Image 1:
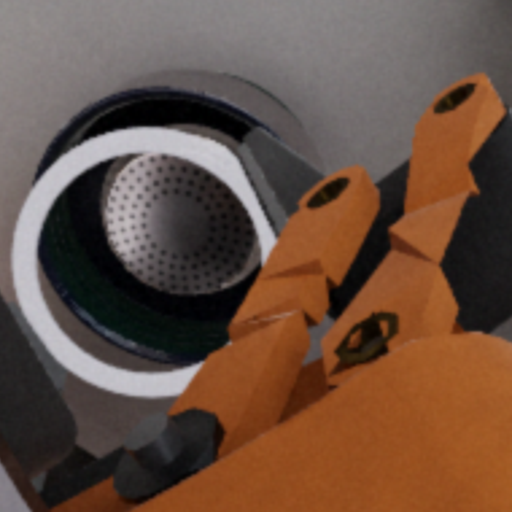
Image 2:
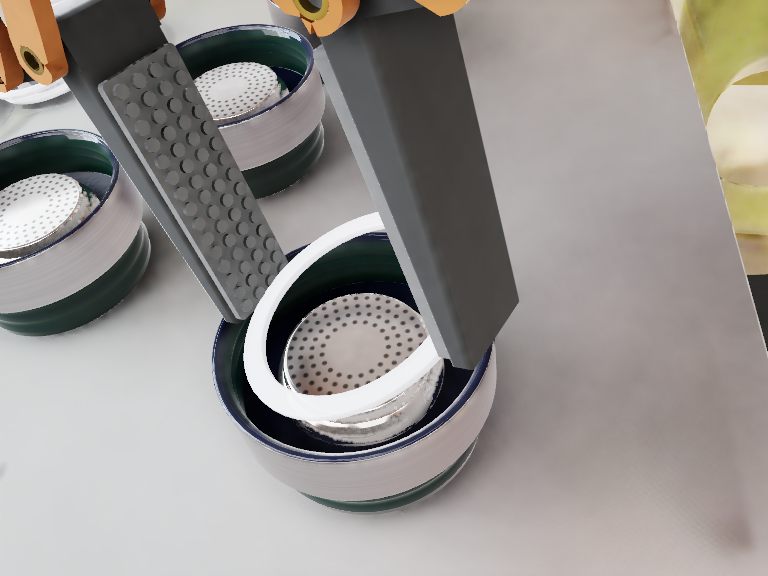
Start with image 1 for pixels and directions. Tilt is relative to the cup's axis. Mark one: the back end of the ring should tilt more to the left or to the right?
left

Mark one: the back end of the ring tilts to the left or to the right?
right

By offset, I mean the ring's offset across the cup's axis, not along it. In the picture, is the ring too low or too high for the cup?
It's too low in the picture.

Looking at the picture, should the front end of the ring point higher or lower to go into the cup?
higher

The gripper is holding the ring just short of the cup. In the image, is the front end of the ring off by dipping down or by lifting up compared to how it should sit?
down

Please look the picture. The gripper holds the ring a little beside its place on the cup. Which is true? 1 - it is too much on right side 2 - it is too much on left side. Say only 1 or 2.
2
